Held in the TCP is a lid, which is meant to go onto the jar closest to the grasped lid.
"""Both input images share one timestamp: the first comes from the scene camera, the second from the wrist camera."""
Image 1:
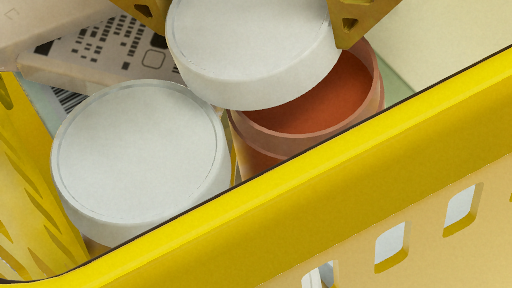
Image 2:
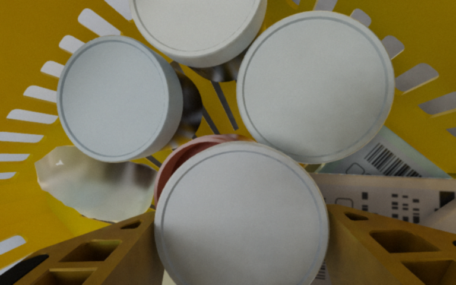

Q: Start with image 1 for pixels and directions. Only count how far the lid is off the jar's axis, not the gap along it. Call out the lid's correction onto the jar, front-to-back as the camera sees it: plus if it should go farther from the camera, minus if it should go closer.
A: -9.4 mm

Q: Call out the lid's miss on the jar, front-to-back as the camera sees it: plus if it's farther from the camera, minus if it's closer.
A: +9.4 mm

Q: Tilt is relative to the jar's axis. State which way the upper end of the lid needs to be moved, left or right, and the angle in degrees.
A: Right, 7 degrees

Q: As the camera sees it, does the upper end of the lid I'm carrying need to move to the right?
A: Yes

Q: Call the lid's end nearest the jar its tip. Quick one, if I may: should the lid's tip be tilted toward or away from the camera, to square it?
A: Away

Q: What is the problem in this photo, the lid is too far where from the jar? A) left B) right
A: A
